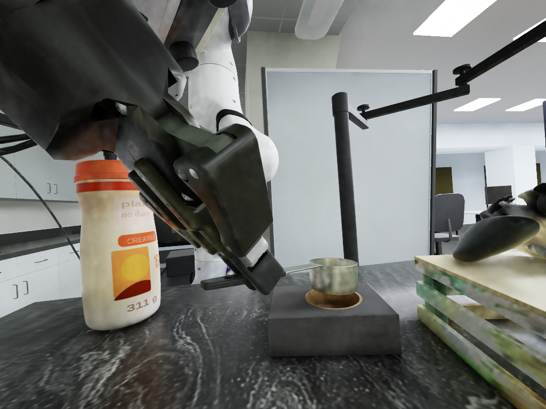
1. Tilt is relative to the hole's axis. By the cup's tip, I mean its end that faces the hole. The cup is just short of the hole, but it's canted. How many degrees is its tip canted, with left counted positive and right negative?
+4°

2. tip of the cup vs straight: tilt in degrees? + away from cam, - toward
-4°
